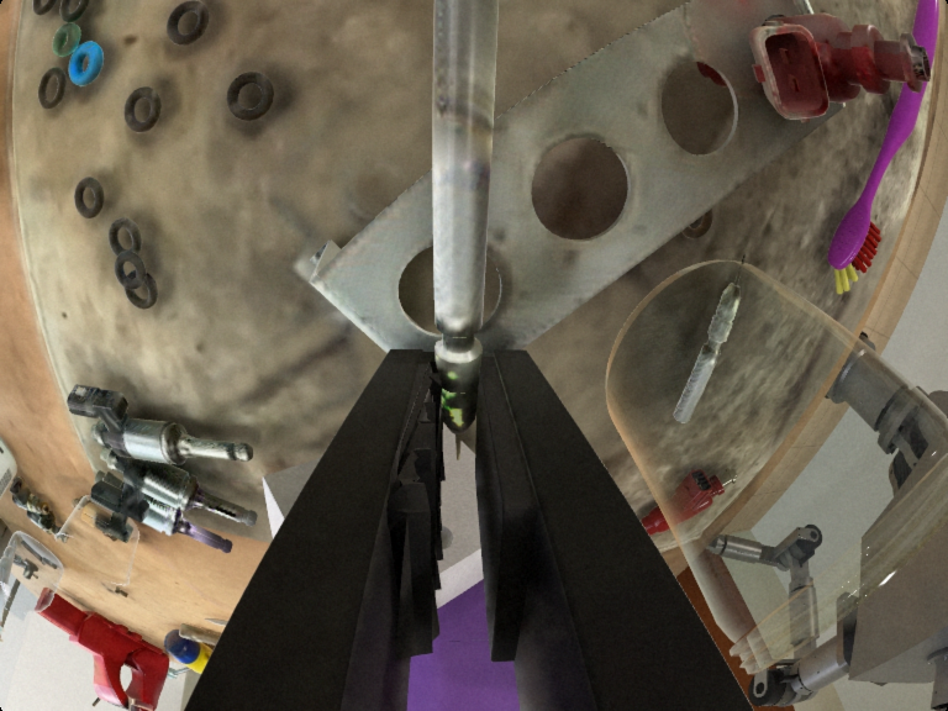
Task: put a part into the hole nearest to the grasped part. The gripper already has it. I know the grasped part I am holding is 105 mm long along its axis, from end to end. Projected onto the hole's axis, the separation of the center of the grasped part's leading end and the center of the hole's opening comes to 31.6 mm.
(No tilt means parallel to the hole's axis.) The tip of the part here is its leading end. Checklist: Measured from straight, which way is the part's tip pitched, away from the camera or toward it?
The tip is pitched 12° away from the camera.
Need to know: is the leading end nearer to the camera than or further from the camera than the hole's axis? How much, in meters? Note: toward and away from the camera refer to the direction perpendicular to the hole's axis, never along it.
0.001 m nearer
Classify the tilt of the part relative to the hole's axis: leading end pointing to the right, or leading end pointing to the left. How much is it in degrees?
11 deg right
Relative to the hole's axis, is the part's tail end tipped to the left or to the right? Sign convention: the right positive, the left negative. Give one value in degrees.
-11
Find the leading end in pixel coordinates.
x=458, y=460
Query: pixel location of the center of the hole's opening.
x=439, y=536
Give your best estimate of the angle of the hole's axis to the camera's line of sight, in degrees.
35
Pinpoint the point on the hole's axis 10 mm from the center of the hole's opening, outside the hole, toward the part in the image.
x=447, y=516
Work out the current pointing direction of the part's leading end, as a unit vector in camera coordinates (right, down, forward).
[-0.03, 0.76, 0.64]
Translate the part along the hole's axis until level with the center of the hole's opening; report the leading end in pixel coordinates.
x=431, y=535
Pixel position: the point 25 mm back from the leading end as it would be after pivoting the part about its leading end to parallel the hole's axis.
x=489, y=370
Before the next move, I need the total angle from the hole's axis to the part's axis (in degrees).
16
